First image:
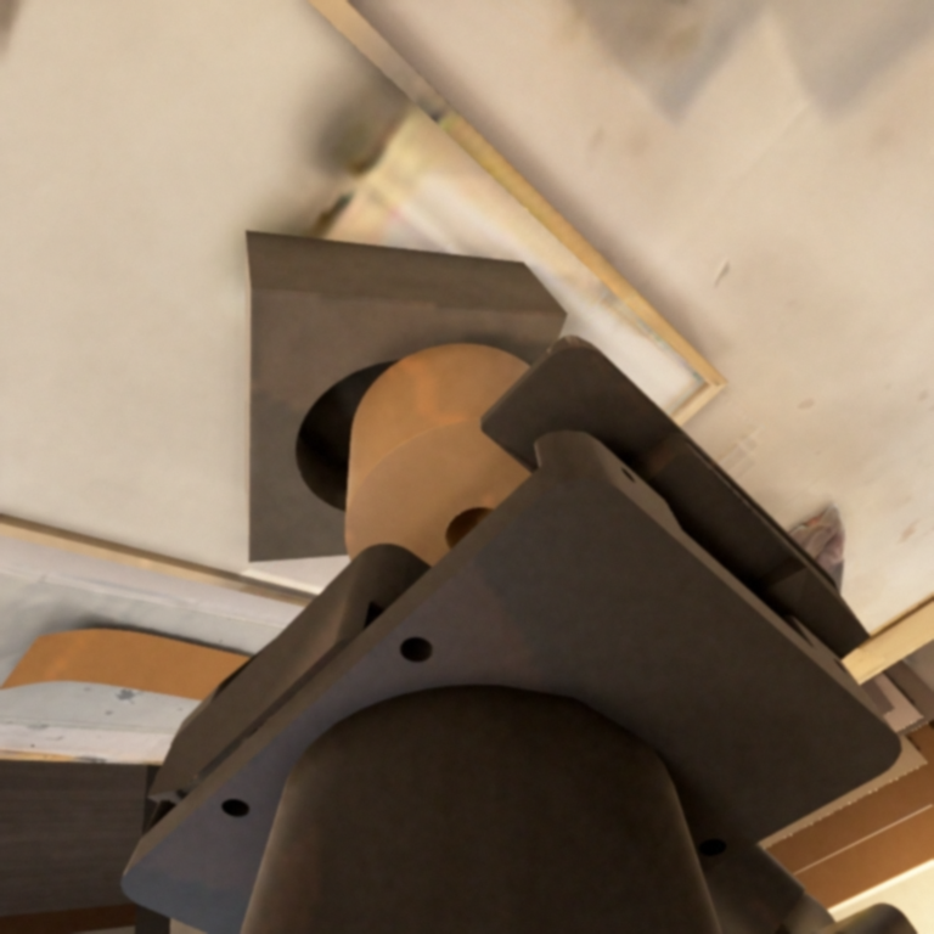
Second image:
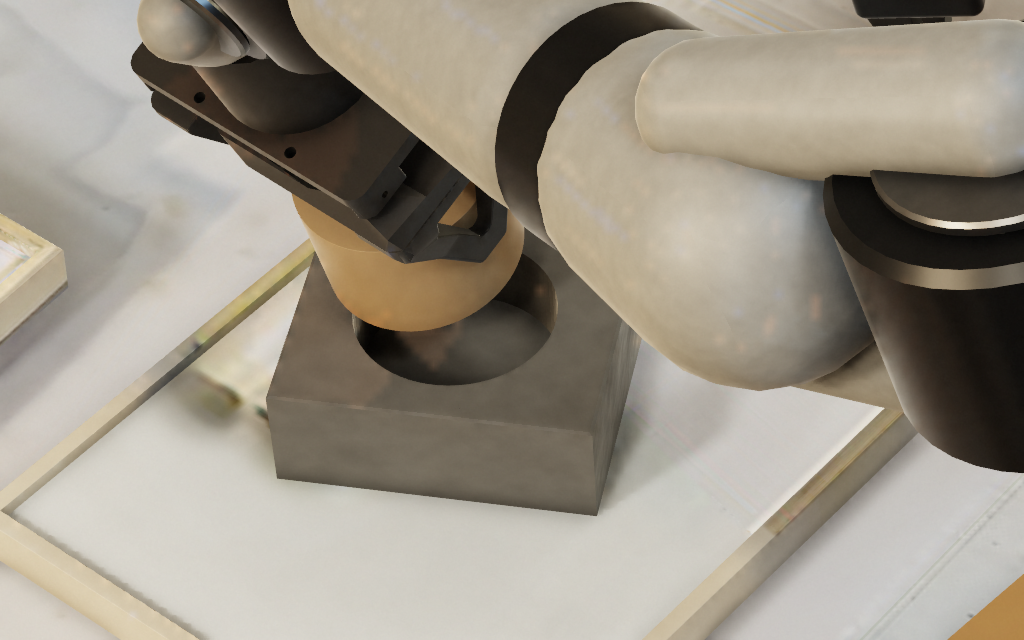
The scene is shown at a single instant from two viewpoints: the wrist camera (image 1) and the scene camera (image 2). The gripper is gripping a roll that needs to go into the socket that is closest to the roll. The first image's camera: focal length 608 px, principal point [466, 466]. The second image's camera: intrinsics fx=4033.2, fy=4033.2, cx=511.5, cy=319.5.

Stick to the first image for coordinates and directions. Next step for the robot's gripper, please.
Swing the roll's tail end 7 deg right and 12 deg to the far side, pivoting on its leading end. Shift the roll 18.8 mm left and 4.3 mm to the far side. Then slide it straight in.
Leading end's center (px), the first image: [457, 441]
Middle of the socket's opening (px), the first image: [399, 445]
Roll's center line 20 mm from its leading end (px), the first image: [465, 475]
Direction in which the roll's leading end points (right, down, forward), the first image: [-0.13, -0.54, 0.83]
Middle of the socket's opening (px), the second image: [454, 310]
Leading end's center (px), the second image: [425, 248]
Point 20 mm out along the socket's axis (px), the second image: [451, 268]
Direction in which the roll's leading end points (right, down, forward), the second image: [0.22, 0.55, 0.81]
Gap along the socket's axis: 13.2 mm
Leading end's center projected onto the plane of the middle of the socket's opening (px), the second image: [428, 275]
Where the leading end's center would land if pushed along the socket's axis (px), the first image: [446, 417]
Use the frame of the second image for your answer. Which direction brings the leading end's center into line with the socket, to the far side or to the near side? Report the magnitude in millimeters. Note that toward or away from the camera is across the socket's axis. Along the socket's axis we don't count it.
17.7 mm to the near side
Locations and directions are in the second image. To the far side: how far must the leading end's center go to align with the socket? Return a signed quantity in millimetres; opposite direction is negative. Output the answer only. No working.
-17.7
